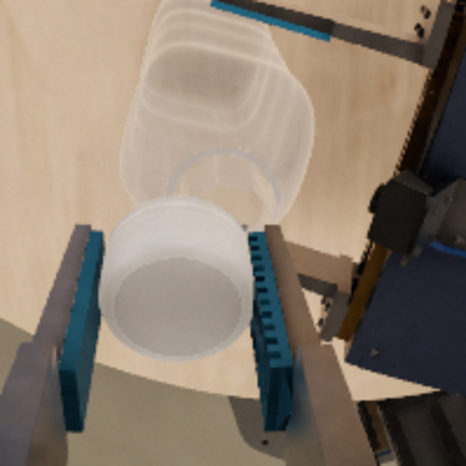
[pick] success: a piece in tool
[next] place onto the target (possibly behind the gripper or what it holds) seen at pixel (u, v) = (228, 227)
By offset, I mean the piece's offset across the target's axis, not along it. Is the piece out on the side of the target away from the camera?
No
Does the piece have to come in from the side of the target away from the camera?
No
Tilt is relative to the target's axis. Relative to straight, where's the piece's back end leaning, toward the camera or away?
It's leaning away from the camera.
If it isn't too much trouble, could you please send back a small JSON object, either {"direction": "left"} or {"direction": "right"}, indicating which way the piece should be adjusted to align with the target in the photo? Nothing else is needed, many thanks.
{"direction": "right"}
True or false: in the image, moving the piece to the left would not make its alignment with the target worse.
False
